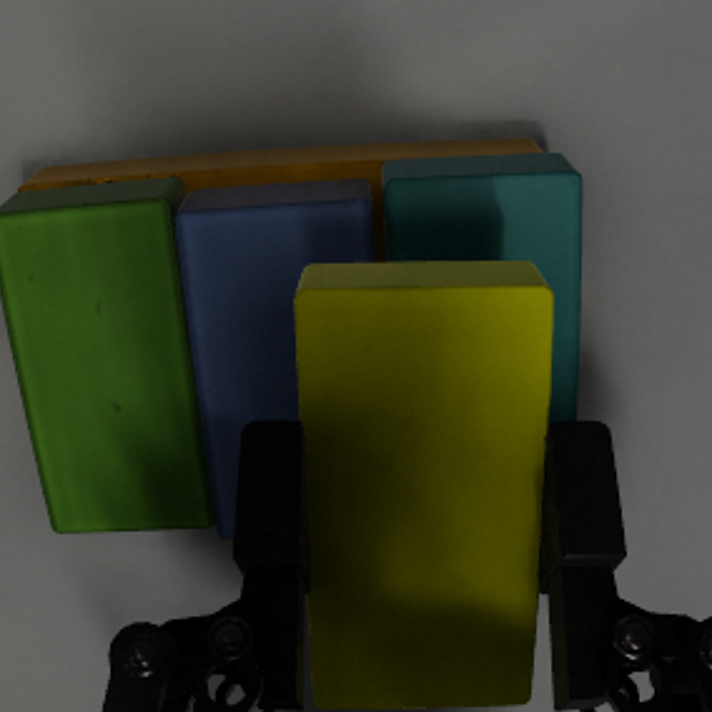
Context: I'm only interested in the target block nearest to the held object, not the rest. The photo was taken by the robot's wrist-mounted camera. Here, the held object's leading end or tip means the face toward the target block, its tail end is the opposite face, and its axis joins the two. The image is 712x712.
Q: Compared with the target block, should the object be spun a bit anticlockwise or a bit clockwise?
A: anticlockwise
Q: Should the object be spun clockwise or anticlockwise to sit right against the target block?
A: anticlockwise
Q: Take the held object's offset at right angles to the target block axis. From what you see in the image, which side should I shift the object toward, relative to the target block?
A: The left
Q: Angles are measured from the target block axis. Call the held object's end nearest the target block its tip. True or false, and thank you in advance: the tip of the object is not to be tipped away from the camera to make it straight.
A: True
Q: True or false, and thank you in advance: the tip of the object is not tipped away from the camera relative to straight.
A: False
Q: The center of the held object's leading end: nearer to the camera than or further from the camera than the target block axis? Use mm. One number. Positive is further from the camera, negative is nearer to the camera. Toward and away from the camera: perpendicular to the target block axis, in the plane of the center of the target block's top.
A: 0
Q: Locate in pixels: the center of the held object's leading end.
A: [420, 473]
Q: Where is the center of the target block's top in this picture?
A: [288, 383]
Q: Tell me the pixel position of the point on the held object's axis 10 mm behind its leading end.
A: [423, 505]
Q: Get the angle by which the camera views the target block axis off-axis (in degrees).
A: 25
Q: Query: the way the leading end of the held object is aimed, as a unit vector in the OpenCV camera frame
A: [0.04, -0.34, 0.94]
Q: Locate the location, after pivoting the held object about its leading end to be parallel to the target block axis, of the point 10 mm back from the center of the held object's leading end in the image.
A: [424, 512]
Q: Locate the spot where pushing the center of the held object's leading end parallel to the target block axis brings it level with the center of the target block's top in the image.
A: [410, 387]
